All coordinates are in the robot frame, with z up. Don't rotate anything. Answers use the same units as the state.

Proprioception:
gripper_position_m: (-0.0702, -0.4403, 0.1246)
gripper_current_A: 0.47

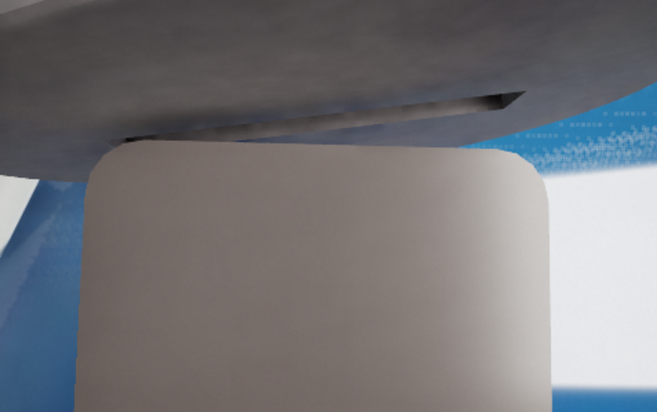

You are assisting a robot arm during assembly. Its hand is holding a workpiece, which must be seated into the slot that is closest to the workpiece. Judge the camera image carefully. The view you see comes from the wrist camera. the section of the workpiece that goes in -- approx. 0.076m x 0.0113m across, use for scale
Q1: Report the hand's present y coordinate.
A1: -0.4403 m
